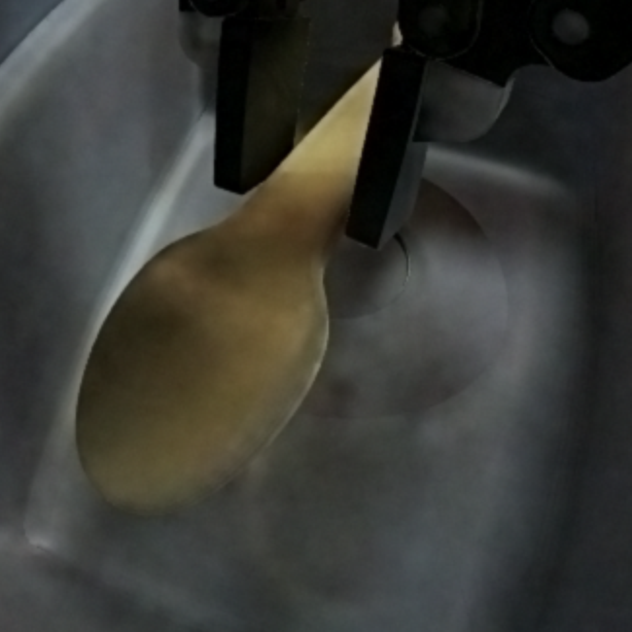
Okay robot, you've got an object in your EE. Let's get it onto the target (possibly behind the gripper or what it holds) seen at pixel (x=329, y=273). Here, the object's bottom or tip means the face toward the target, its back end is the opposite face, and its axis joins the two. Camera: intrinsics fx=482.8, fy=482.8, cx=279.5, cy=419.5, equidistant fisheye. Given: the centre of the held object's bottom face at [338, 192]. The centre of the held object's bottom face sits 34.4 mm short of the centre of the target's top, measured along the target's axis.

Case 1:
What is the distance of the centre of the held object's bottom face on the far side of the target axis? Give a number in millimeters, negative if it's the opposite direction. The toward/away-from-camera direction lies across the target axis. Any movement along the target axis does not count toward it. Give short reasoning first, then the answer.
Bottom at [338, 192], target at [329, 273]
Gap along the axis ≈ 34.4 mm
Pushed straight on, it lands at [345, 270]
Its miss has a component of 1.4 px further from the camera
Scale that way ≈ 2.98 px/mm
Offset = 1.4 / 2.98 = 0.5 mm
So: 0.5
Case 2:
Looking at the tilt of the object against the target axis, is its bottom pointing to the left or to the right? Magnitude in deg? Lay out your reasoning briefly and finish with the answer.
Bottom at [338, 192]
10 mm back along its center line: [336, 161]
If it were straight, that would be at [335, 161]
The difference has a component of 1.3 px to the right
At about 4.87 px/mm, that's 1.3 / 4.87 = 0.3 mm
Its back end leans asin(0.3 / 10) = 2° that way, so its bottom points to the left
So: 2° left
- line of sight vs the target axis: 31°
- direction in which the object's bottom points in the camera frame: [0.14, 0.25, 0.96]
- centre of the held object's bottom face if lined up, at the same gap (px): [317, 195]
